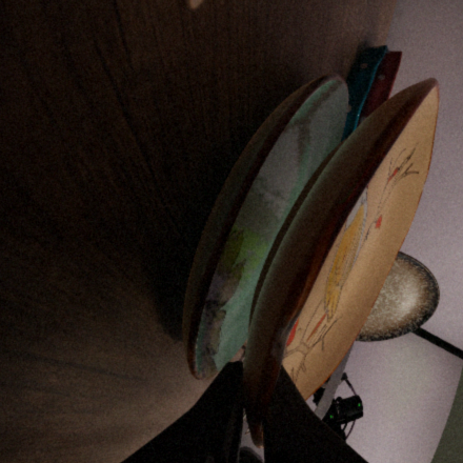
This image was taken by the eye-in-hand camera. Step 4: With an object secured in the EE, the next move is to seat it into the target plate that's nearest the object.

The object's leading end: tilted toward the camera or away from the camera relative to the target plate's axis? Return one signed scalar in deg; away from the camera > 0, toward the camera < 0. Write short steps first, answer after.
If it were straight, the object would be seen about 91° from end-on
It's seen about 75° from end-on
Its rear end leans 91 - 75 = 16° toward the camera, so its leading end points away from the camera
Answer: 16
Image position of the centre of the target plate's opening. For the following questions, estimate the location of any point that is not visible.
(285, 236)
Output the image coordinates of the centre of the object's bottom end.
(332, 256)
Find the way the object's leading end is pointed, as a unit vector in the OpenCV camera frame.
[-0.77, -0.45, 0.46]
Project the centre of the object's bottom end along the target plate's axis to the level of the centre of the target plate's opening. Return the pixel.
(280, 231)
